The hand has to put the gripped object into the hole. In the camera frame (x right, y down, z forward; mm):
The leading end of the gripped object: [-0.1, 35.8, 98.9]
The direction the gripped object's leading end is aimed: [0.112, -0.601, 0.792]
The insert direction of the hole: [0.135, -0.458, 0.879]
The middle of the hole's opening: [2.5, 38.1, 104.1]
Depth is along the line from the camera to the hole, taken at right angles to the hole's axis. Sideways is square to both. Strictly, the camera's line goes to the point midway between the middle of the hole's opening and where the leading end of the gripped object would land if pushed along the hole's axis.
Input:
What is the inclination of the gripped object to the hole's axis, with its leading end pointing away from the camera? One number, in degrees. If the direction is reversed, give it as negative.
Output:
-9
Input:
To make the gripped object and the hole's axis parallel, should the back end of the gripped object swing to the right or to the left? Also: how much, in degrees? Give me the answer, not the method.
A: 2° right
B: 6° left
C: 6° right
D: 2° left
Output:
D
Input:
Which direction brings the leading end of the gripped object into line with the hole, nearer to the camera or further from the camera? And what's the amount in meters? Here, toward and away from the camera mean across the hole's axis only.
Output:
further, 0.0043 m
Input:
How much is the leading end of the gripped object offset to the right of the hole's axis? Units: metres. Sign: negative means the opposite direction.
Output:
-0.0025
